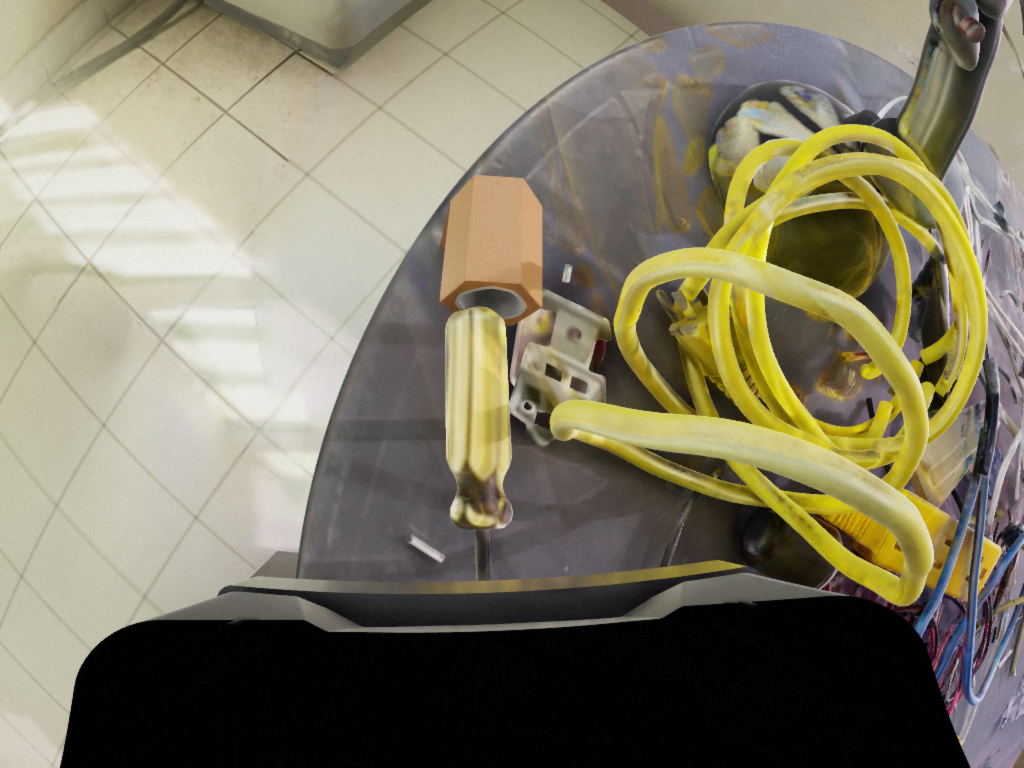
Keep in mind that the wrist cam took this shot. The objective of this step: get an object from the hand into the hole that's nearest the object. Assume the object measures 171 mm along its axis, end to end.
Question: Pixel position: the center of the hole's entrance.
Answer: x=490, y=304
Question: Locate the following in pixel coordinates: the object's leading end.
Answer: x=475, y=312
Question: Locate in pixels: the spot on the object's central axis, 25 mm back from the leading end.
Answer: x=477, y=389
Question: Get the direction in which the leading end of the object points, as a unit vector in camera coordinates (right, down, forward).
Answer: [-0.05, -0.95, 0.32]
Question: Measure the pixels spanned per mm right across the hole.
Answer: 3.2
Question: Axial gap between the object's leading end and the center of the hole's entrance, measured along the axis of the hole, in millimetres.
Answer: 3 mm
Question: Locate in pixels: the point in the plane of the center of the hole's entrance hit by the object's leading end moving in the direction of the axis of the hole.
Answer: x=475, y=304
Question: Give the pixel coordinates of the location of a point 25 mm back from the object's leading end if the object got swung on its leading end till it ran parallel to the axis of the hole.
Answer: x=470, y=389
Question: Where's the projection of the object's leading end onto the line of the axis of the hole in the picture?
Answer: x=490, y=313
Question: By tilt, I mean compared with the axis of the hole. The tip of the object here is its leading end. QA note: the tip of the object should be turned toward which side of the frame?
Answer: Right
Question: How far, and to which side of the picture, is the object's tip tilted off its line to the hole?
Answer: 4° to the left
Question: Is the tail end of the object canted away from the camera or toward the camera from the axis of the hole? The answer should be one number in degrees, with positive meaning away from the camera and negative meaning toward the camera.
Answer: +1
